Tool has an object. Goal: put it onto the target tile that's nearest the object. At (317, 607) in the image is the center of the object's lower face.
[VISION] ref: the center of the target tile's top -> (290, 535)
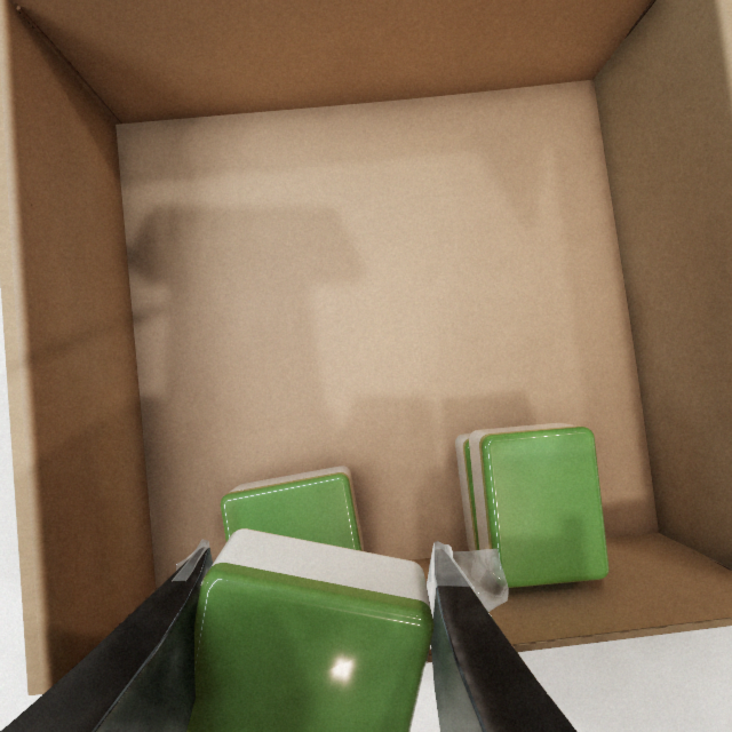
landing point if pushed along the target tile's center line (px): (331, 542)

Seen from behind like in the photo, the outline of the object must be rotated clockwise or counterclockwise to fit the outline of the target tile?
counterclockwise

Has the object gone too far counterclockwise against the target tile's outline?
No
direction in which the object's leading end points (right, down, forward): [0.01, -0.11, 0.99]

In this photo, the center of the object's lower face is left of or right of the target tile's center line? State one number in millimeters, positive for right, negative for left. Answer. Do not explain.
13.4

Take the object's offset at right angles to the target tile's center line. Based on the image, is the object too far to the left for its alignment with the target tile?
No
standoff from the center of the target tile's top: 47.9 mm
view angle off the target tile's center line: 18°

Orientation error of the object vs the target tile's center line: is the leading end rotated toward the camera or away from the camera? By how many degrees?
toward, 9°
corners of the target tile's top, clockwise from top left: (218, 497), (347, 474), (364, 572), (233, 596)
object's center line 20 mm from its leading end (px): (304, 672)

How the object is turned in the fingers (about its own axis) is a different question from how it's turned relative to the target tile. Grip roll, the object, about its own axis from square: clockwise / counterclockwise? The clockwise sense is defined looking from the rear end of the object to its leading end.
clockwise
